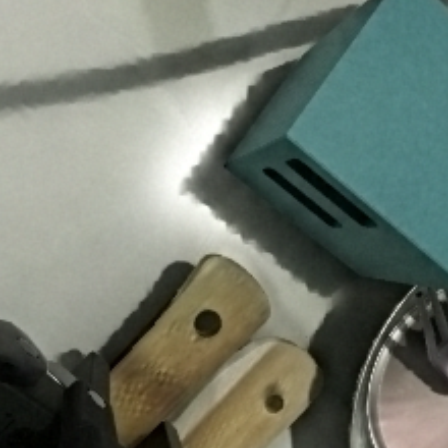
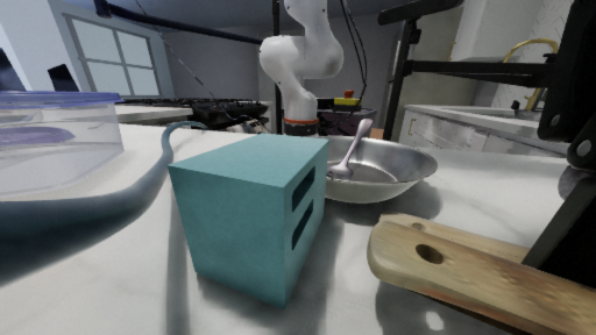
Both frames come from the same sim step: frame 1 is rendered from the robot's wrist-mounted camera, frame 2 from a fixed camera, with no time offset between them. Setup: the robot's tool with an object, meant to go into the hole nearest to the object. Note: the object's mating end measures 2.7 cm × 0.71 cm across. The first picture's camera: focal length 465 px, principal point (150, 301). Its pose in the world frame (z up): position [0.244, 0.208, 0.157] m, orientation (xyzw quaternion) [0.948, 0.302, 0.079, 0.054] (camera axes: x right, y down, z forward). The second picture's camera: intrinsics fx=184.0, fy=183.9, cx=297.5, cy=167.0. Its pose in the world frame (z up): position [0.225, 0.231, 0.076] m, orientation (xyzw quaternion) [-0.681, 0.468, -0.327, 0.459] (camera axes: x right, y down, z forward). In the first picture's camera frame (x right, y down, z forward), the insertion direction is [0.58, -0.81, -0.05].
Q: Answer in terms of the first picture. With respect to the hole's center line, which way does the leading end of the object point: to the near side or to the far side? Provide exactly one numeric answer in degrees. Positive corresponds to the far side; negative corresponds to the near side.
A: 0
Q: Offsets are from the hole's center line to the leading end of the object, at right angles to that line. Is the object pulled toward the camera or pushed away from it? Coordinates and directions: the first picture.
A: pushed
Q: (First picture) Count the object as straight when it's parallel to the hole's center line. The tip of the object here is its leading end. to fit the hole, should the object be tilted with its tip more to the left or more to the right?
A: left
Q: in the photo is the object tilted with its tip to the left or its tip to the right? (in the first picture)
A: right
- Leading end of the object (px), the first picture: (249, 273)
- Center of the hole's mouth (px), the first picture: (302, 198)
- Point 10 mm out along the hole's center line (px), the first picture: (281, 227)
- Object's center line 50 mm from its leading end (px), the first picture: (133, 392)
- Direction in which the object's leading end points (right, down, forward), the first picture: [0.69, -0.72, -0.08]
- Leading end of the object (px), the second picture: (368, 240)
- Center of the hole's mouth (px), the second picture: (304, 221)
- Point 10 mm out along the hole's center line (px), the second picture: (327, 226)
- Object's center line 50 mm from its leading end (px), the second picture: (556, 312)
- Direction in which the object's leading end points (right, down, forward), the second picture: [-0.88, -0.23, 0.41]
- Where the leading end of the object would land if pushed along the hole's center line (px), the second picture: (304, 224)
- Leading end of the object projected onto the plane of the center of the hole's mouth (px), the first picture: (302, 201)
